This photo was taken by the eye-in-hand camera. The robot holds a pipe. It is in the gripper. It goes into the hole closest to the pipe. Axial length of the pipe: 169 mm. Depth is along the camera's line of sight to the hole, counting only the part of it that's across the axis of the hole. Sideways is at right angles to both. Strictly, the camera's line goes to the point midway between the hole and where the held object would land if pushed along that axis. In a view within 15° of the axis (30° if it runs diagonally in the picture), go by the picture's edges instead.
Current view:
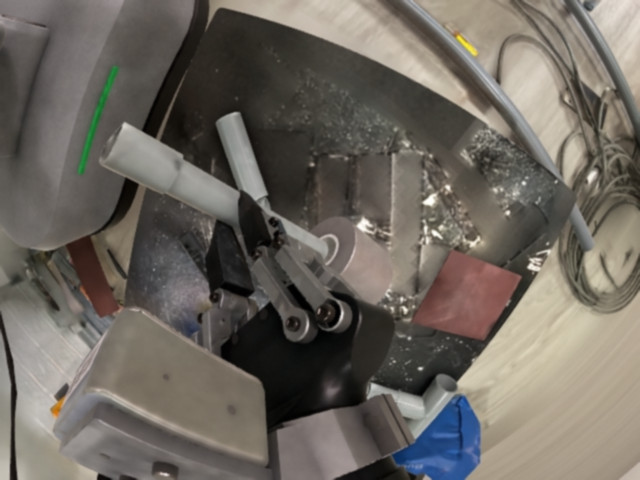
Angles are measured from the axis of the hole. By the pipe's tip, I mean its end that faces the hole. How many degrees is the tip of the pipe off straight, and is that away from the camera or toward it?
9°, away from the camera

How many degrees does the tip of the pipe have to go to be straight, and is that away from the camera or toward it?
9°, toward the camera

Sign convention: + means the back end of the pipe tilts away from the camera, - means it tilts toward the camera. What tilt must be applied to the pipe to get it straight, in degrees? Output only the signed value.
+9

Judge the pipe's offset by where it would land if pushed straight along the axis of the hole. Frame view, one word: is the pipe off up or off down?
down

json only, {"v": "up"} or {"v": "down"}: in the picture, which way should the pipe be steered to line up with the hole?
{"v": "up"}

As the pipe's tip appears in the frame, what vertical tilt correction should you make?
Tip tilted down
